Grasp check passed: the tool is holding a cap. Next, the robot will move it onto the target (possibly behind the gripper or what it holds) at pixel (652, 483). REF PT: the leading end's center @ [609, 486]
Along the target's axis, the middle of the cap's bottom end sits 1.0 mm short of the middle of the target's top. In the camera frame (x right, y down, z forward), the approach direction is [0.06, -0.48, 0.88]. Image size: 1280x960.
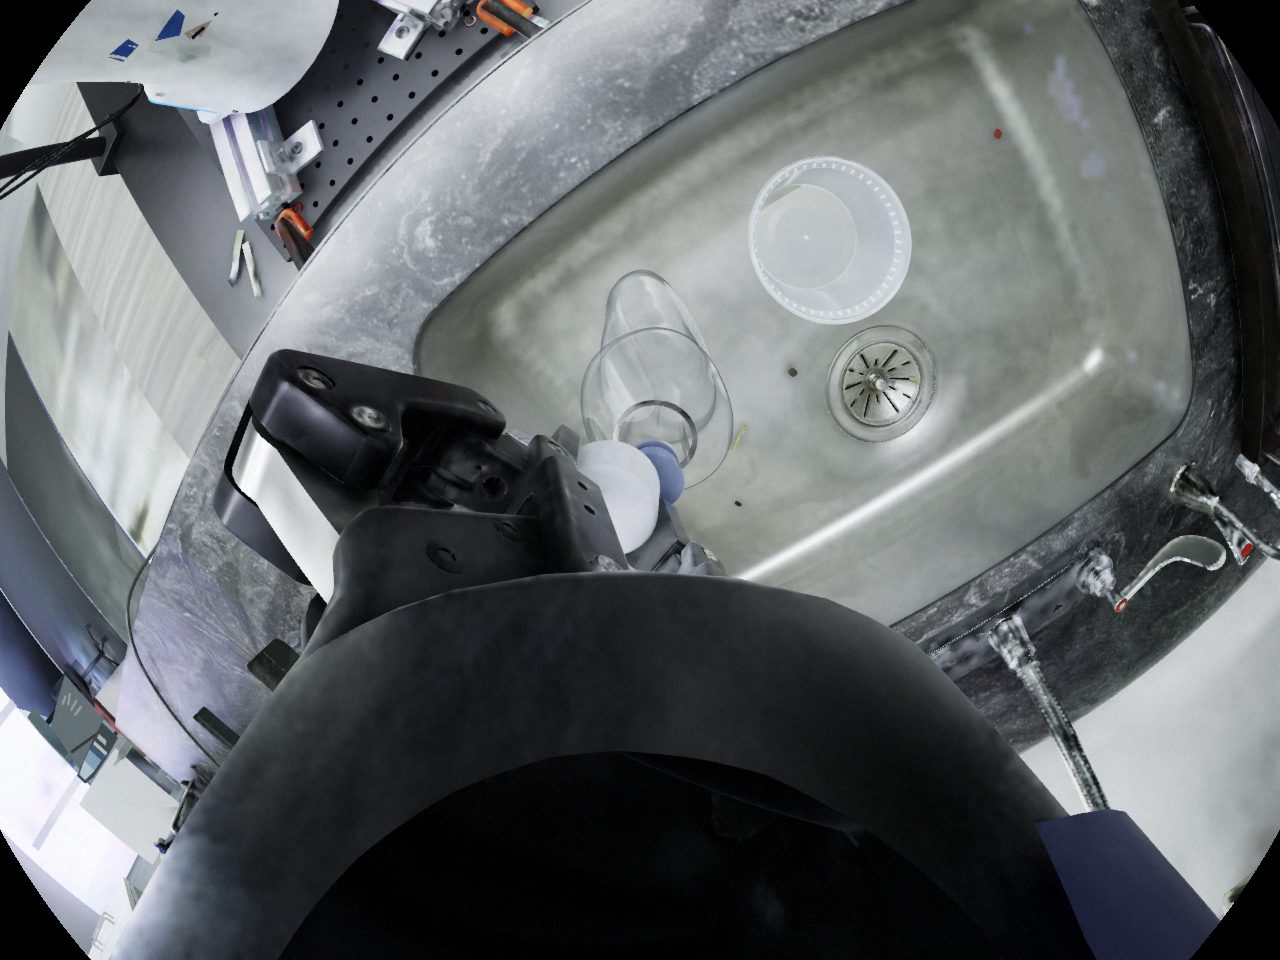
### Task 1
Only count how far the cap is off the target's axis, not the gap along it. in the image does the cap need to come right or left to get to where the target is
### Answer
right
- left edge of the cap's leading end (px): [560, 478]
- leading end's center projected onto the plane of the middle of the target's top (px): [610, 484]
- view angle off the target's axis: 29 degrees
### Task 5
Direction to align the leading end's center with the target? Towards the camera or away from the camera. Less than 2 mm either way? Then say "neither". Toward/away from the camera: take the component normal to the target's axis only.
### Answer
towards
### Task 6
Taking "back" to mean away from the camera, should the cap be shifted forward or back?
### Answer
forward
